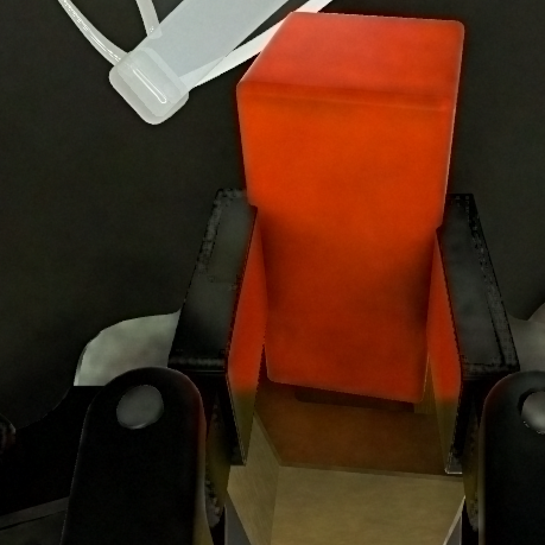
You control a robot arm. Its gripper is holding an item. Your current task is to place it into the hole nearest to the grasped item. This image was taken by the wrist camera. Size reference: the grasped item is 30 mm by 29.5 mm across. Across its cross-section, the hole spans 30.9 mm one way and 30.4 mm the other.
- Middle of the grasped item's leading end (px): (356, 337)
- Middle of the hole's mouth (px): (373, 347)
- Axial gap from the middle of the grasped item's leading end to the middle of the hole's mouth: 2.5 mm
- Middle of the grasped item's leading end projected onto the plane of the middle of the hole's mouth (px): (355, 346)
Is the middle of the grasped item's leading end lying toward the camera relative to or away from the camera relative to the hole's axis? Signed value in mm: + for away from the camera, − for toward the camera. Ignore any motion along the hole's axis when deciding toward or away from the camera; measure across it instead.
-0.8
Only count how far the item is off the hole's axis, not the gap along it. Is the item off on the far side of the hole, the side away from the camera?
No
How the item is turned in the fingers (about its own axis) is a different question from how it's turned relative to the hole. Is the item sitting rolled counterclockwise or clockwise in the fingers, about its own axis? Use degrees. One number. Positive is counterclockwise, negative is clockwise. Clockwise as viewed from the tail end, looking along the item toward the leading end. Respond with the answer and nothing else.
-10
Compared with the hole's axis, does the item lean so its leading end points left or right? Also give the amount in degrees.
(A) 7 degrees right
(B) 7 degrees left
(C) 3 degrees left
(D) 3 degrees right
A
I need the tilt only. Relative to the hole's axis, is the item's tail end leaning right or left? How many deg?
Left, 7 degrees
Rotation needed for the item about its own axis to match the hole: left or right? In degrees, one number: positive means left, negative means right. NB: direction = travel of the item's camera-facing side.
-10
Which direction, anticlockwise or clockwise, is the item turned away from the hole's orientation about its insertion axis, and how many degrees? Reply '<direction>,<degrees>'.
clockwise,10
